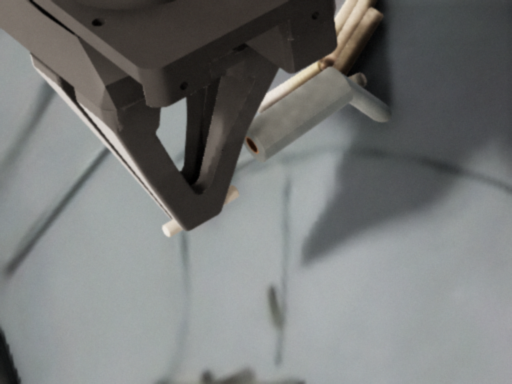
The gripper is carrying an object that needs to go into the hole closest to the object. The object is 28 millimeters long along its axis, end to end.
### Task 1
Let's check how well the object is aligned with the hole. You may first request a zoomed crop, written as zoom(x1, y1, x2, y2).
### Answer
zoom(160, 80, 360, 280)
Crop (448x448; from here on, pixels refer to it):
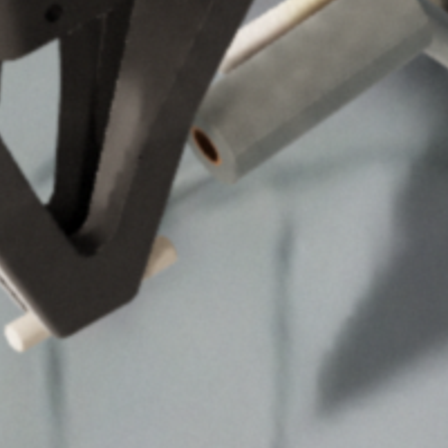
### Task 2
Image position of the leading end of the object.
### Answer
(169, 247)
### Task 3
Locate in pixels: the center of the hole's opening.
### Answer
(206, 146)
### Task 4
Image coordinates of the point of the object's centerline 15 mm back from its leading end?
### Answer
(86, 296)
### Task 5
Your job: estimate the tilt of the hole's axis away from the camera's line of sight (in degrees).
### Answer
72
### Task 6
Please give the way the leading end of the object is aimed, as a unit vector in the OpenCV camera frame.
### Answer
[0.80, -0.47, 0.37]
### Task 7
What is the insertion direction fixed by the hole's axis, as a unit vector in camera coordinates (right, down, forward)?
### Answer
[0.78, -0.55, 0.30]
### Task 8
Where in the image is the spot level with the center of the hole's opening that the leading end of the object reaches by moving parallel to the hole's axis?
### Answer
(236, 200)
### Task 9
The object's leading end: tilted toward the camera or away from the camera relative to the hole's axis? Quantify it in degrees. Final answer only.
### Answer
4° away
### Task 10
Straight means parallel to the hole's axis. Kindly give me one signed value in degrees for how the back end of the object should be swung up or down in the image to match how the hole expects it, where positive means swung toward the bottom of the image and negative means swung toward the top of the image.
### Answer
+4°
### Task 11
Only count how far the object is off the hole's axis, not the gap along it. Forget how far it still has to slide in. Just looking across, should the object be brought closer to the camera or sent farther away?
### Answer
closer
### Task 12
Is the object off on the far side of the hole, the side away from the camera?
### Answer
Yes
